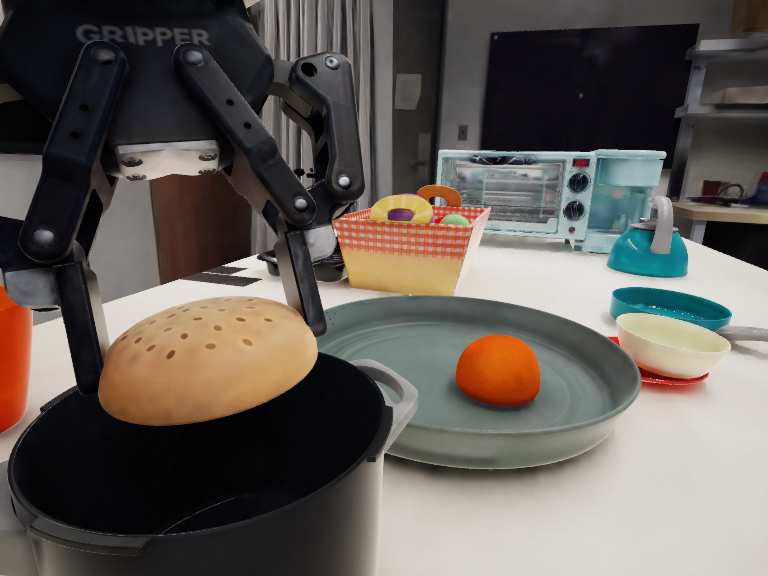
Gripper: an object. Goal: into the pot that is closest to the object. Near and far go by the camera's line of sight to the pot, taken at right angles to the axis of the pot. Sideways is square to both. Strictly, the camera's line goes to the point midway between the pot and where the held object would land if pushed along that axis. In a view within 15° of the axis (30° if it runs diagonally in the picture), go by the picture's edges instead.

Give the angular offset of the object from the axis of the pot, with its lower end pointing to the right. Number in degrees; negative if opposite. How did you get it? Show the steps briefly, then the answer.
Lower end at (217, 369)
20 mm back along its center line: (207, 312)
If it were straight, that would be at (213, 311)
The difference has a component of 5.7 px to the left
At about 3.36 px/mm, that's 5.7 / 3.36 = 1.7 mm
Its back end leans asin(1.7 / 20) = 5° that way, so its lower end points to the right
=> 5
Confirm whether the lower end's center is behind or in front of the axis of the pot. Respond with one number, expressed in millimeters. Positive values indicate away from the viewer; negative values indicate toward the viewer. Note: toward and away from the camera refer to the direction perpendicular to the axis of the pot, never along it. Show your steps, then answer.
Lower end at (217, 369), pot at (220, 408)
Gap along the axis ≈ 15.1 mm
Pushed straight in, it lands at (220, 410)
Its miss has a component of 1.6 px toward the viewer
Scale that way ≈ 1.45 px/mm
Offset = 1.6 / 1.45 = 1.1 mm
=> -1.1
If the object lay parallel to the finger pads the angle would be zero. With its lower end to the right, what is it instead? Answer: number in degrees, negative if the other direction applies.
-2
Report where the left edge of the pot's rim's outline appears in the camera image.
(24, 438)
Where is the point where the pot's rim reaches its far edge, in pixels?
(216, 348)
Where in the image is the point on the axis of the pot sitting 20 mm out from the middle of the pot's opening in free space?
(217, 354)
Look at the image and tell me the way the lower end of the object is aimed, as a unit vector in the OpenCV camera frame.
[0.06, 0.96, 0.26]
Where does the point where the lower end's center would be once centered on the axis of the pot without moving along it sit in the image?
(218, 368)
